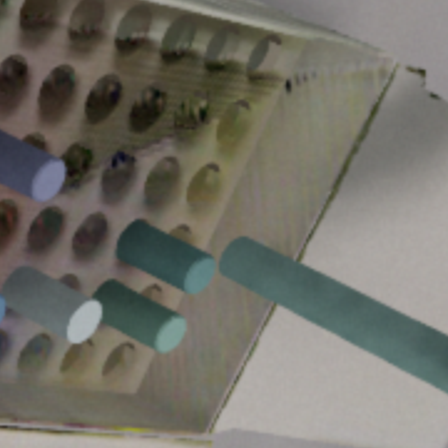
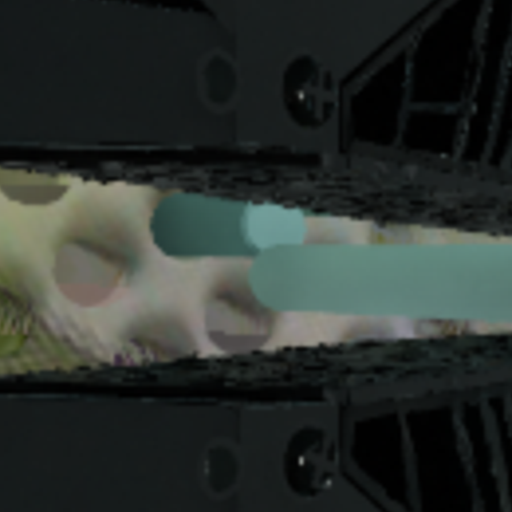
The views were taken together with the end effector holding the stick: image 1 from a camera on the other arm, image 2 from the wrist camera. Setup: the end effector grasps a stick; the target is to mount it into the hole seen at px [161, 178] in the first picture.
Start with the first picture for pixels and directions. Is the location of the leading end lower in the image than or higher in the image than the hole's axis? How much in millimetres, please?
6.8 mm lower
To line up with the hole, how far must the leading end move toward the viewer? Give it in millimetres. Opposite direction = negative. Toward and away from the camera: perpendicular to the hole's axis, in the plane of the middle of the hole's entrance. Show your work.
The first picture: leading end at (233, 255), hole at (161, 178)
The second picture: leading end at (279, 277), hole at (93, 271)
Let g be the gap along the axis, d the offset away from the first picture's camera, and s the offset downward in the first picture
s ≈ 6.8 mm
In the first picture it looks 19.1 mm out along the axis: 0.8 g + 0.59 d = 19.1
In the second picture it looks 0.1 mm across the axis (down is positive): -0.94 d - 0.33 s = 0.1
Solving: g = 25.7 mm, d = -2.5 mm
Answer: -2.5
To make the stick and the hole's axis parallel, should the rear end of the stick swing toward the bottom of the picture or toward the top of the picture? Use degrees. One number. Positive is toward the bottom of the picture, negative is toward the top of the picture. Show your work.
Leading end at (233, 255)
50 mm back along its center line: (442, 361)
If it were straight, that would be at (446, 358)
The difference has a component of 4.9 px toward the bottom of the picture
At about 6.32 px/mm, that's 4.9 / 6.32 = 0.8 mm
Its rear end leans asin(0.8 / 50) = 1° that way, so its leading end points toward the top of the picture
Answer: -1
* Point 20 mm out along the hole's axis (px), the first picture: (237, 213)
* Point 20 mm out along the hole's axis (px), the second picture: (188, 274)
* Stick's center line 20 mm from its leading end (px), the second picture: (388, 280)
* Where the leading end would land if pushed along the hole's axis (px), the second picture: (156, 274)
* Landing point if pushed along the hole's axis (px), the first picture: (135, 208)
